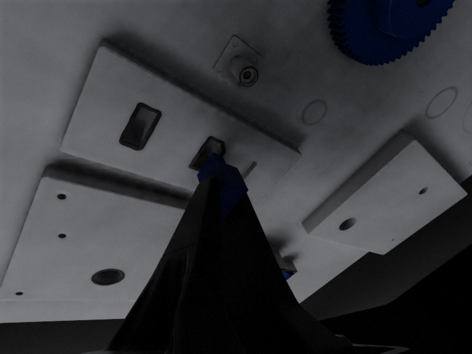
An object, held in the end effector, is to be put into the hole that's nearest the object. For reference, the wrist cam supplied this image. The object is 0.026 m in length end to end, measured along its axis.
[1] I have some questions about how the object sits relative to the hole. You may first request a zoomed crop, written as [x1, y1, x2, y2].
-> [140, 100, 250, 210]
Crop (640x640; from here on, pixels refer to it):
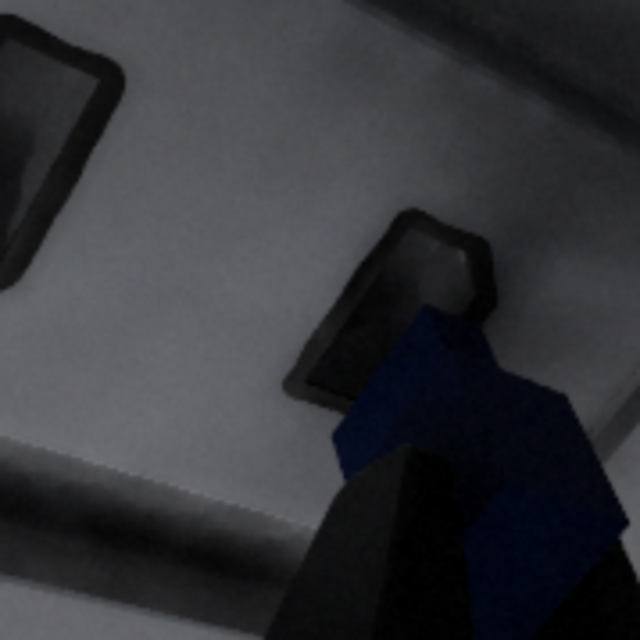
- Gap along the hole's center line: 0.0038 m
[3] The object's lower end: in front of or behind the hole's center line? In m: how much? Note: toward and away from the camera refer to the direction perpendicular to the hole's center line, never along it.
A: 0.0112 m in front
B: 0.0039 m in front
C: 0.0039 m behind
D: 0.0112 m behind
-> C
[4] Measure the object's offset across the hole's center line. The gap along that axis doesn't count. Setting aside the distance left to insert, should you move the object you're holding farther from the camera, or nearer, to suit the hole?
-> Nearer
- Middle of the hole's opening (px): (401, 326)
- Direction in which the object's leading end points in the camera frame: [-0.31, -0.65, 0.70]
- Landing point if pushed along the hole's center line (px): (404, 359)
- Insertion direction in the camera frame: [-0.29, -0.65, 0.71]
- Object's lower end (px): (414, 385)
